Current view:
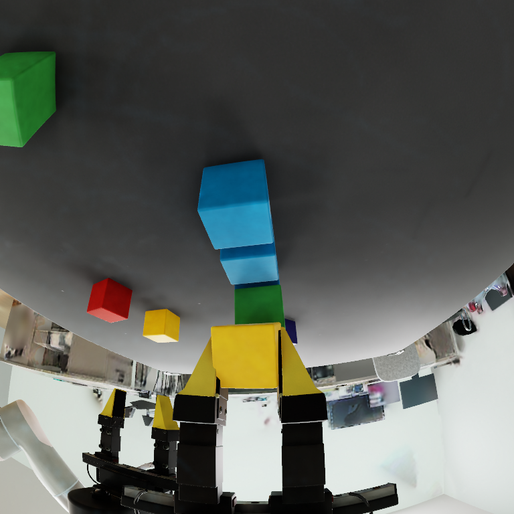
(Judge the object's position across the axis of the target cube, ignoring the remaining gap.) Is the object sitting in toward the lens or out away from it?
in
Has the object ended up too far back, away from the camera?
No
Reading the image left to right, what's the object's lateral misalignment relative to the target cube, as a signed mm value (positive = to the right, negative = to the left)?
-3 mm
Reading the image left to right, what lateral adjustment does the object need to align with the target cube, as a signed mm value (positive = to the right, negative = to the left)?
+3 mm
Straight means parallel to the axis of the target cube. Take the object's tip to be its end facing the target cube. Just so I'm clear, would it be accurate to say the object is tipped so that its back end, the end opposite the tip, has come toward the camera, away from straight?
No
